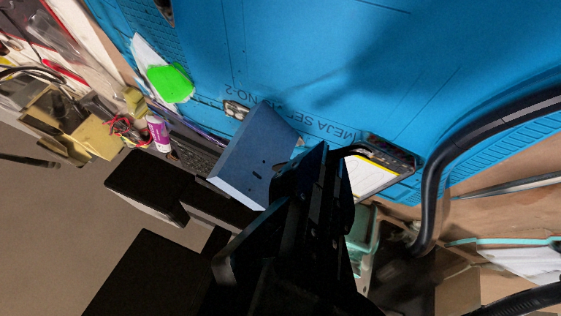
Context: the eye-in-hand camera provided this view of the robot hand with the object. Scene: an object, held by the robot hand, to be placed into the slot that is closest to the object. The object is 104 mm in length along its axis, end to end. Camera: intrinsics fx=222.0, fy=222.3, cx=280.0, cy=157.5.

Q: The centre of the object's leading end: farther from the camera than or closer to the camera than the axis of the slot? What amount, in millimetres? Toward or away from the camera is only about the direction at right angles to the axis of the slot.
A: Farther, 2.9 mm
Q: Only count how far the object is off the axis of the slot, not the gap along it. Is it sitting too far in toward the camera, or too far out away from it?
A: Too far out away from it
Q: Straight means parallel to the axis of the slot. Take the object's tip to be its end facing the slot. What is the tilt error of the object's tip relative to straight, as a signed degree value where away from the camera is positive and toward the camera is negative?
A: +5°
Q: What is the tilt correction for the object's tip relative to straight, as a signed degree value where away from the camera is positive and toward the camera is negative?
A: -5°
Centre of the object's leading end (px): (273, 169)
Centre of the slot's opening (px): (257, 175)
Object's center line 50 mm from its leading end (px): (306, 161)
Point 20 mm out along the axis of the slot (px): (267, 173)
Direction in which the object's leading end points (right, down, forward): [-0.56, 0.17, 0.81]
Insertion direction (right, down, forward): [-0.62, 0.18, 0.76]
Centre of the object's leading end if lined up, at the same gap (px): (271, 172)
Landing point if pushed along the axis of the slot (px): (258, 172)
